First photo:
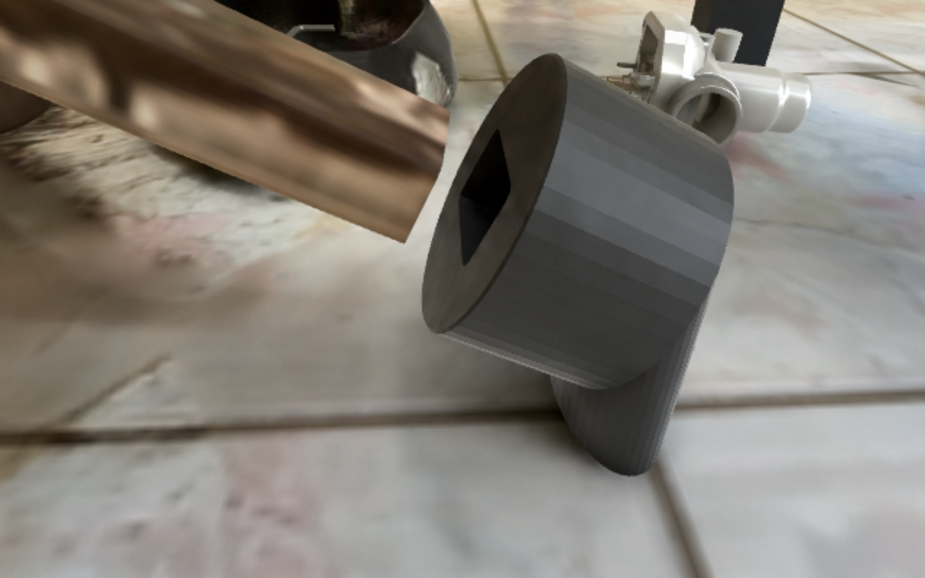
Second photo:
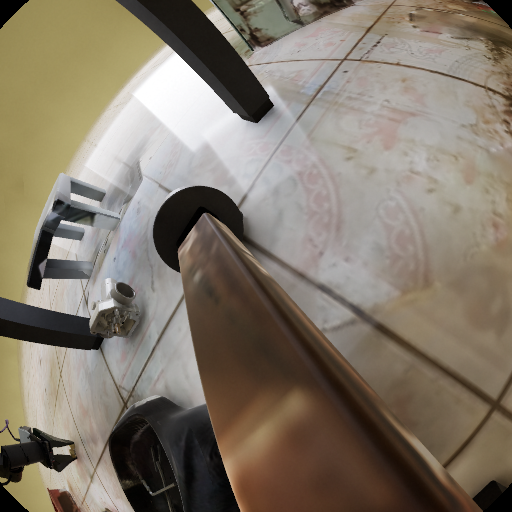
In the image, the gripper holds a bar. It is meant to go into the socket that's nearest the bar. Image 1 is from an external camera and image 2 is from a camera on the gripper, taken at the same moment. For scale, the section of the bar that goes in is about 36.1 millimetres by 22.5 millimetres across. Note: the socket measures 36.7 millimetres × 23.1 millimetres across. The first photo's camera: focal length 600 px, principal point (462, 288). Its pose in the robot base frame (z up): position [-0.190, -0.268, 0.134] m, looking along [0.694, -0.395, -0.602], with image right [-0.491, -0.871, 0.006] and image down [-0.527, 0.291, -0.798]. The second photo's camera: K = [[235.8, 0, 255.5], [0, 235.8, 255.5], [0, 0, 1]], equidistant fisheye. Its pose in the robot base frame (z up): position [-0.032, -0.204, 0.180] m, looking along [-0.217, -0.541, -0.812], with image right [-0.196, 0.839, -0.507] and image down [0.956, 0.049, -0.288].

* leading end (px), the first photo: (428, 174)
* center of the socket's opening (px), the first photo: (481, 194)
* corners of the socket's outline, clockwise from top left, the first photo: (498, 124), (512, 191), (462, 272), (458, 196)
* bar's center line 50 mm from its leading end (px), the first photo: (222, 81)
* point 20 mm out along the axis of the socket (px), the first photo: (406, 160)
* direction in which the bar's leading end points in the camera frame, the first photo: [0.90, 0.37, 0.23]
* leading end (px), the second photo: (202, 239)
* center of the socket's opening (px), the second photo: (199, 233)
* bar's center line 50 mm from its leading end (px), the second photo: (215, 269)
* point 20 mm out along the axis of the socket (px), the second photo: (203, 239)
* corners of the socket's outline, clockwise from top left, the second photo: (200, 204), (224, 220), (199, 259), (174, 245)
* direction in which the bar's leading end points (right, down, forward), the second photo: [-0.34, -0.37, 0.87]
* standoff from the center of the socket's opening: 14 mm
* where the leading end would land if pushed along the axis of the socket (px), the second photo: (200, 235)
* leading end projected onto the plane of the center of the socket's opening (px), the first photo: (478, 196)
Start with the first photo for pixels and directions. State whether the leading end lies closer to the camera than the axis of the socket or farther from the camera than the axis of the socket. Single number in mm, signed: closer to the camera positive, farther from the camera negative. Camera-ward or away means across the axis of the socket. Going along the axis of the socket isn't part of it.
-2
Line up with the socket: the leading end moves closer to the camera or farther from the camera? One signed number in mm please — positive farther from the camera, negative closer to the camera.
-2
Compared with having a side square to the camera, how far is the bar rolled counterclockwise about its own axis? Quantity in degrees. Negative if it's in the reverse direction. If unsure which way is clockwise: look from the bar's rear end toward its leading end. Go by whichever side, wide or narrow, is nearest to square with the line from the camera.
-26.1
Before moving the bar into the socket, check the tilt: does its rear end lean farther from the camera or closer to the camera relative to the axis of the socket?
farther
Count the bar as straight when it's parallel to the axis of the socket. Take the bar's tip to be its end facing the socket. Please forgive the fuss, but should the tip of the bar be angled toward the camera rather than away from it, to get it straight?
No
